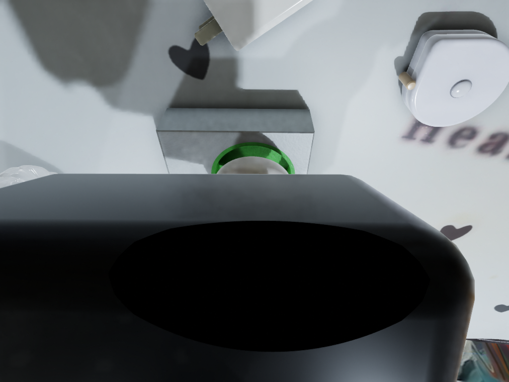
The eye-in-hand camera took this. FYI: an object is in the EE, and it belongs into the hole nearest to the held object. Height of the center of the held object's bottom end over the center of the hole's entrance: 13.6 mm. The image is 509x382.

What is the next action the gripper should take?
Move the object 3 mm away from the viewer. Then slide it straight in.
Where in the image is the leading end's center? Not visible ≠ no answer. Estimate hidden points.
(252, 187)
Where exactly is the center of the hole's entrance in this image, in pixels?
(253, 177)
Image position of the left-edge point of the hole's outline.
(215, 175)
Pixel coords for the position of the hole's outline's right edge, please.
(290, 178)
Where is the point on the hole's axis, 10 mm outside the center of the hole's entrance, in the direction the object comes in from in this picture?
(252, 187)
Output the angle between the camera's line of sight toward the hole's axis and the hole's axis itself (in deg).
42 degrees
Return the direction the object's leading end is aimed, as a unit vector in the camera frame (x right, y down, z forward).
[0.03, -0.69, 0.72]
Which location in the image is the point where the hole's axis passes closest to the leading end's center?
(252, 190)
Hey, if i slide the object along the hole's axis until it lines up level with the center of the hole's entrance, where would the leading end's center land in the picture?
(253, 173)
